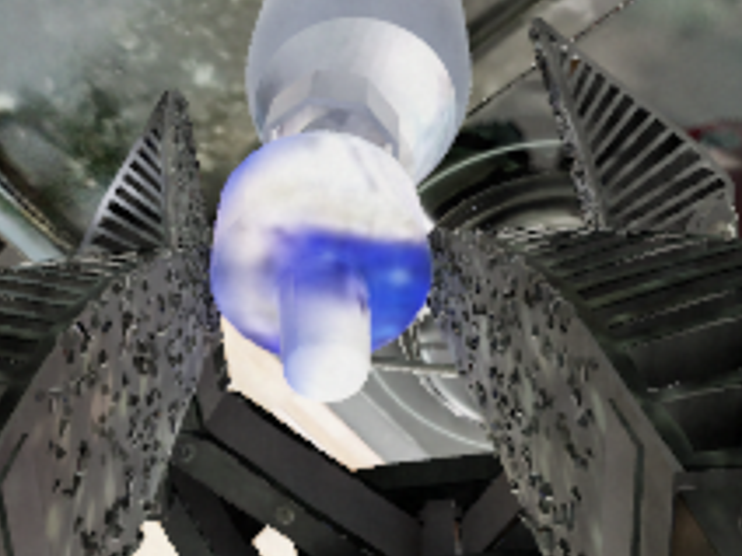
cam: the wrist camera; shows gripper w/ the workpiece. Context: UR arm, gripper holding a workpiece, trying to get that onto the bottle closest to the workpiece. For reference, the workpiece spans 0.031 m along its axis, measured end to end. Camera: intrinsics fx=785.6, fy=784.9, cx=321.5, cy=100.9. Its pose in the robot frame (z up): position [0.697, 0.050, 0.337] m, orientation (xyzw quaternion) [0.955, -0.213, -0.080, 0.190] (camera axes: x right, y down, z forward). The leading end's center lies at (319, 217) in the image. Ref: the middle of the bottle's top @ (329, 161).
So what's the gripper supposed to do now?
Swing the workpiece's back end 6 degrees left, pivoting on its leading end. Then slide it straight on.
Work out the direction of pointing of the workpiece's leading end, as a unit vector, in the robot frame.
[-0.07, 0.08, -0.99]
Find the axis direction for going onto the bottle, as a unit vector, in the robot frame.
[0.00, 0.00, -1.00]
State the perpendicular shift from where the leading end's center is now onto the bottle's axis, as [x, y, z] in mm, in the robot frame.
[0.4, 0.1, 0.0]
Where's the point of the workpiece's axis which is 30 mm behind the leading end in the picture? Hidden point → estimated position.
(325, 366)
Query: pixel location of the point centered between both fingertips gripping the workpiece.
(320, 235)
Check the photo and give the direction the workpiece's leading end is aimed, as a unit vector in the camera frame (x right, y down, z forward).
[-0.03, -0.43, 0.90]
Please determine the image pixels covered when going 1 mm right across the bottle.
5.9
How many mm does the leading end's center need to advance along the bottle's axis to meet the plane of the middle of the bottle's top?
17 mm
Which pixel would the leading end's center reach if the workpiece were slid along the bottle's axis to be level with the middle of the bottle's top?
(326, 163)
